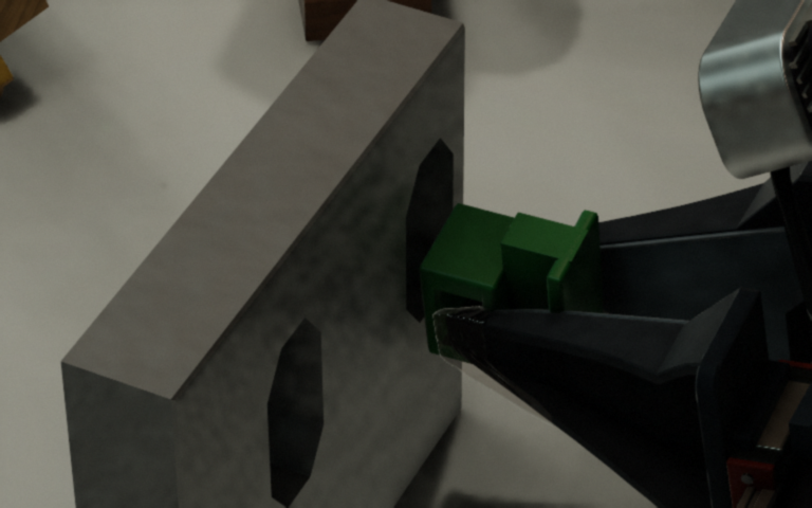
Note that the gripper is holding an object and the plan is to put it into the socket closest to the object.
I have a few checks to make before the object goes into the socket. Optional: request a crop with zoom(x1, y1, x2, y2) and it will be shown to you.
zoom(320, 70, 720, 470)
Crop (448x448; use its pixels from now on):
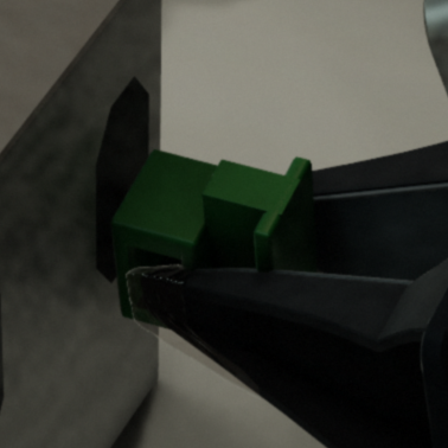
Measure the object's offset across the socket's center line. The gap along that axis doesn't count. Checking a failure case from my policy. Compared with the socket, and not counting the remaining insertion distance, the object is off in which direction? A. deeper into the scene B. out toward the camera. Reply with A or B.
A
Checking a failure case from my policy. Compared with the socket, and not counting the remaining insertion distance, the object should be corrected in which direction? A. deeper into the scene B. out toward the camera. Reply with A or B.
B
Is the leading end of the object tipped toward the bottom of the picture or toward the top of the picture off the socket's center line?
down
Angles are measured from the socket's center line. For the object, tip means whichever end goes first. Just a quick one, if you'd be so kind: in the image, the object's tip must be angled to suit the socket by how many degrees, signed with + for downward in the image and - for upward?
-2.7°
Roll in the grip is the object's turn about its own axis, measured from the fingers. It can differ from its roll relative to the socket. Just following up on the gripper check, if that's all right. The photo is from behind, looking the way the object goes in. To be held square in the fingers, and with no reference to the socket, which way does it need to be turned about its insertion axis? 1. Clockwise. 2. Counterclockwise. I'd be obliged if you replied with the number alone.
1
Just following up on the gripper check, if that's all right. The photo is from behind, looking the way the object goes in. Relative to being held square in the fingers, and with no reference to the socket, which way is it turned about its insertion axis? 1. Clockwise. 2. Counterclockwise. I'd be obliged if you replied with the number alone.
2
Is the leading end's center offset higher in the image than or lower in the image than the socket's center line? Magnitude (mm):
8.7 mm lower
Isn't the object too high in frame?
No
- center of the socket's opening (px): (122, 181)
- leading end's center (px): (135, 232)
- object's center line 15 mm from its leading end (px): (206, 251)
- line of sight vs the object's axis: 71.2 deg
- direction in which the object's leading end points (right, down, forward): [-0.91, -0.24, 0.33]
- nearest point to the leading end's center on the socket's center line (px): (142, 187)
